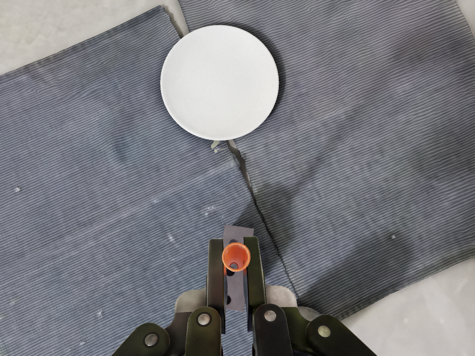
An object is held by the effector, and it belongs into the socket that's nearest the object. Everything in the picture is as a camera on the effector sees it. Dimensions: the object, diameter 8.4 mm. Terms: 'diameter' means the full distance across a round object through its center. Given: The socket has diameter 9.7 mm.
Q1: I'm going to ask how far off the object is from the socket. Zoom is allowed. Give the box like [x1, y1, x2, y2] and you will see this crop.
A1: [190, 210, 290, 310]
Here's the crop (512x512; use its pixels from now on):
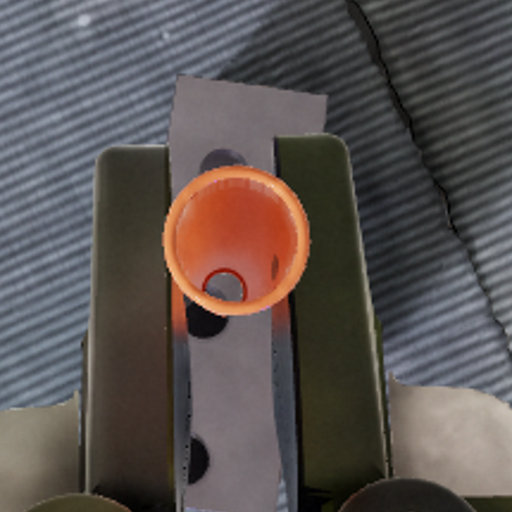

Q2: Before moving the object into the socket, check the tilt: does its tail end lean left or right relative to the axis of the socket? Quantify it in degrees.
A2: 0°

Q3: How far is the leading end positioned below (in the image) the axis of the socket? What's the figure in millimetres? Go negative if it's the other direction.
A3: -3

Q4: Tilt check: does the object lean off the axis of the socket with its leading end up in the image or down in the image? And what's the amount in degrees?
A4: up, 6°

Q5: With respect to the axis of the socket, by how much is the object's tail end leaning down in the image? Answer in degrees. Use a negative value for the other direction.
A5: 6

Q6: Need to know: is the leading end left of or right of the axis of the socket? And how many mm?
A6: right, 4 mm
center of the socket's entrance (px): x=203, y=311
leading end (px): x=224, y=292
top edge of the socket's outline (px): x=204, y=284
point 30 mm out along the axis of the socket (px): x=203, y=292
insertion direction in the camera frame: [-0.02, 0.36, 0.93]
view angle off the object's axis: 1°
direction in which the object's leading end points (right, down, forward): [-0.01, 0.26, 0.96]

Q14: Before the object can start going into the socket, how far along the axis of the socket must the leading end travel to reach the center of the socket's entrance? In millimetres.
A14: Hard to tell when looking along the axis: roughly 0 to 34 mm. A side view would settle it.
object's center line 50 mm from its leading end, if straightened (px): x=227, y=253
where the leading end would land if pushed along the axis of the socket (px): x=223, y=297
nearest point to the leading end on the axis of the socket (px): x=203, y=306
